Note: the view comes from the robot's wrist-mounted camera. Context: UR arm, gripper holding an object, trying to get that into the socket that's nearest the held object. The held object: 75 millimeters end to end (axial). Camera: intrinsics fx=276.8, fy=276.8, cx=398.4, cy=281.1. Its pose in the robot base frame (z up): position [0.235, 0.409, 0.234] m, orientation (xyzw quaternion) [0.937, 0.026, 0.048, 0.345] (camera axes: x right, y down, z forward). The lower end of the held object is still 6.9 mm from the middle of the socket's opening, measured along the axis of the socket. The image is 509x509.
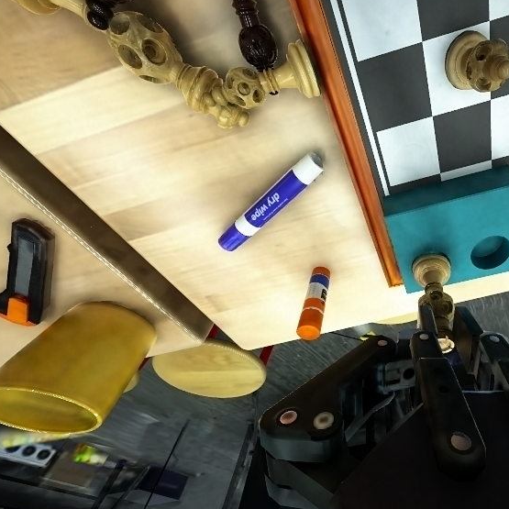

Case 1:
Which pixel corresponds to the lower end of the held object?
(430, 268)
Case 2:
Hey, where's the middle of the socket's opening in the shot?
(430, 267)
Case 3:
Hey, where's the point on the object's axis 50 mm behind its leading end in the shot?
(437, 315)
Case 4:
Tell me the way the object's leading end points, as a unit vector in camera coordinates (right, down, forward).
[0.00, -0.66, 0.75]
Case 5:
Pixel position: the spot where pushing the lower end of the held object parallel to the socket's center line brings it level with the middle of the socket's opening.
(429, 263)
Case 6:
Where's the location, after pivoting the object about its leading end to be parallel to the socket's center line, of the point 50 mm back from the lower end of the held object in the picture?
(443, 314)
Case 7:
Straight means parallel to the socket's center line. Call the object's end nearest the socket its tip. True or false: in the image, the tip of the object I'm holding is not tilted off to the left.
True
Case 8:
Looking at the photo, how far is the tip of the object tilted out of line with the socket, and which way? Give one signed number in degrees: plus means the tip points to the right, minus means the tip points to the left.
4°
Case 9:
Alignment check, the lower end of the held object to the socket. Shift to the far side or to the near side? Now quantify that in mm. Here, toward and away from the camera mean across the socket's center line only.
far side, 4.4 mm
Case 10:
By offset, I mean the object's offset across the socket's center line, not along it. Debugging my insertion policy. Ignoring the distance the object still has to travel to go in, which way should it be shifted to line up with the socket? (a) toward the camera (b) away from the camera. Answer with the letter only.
b
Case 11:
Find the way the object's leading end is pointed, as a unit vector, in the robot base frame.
[0.08, 0.02, -1.00]
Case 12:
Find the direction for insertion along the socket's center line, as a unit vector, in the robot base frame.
[0.00, 0.00, -1.00]
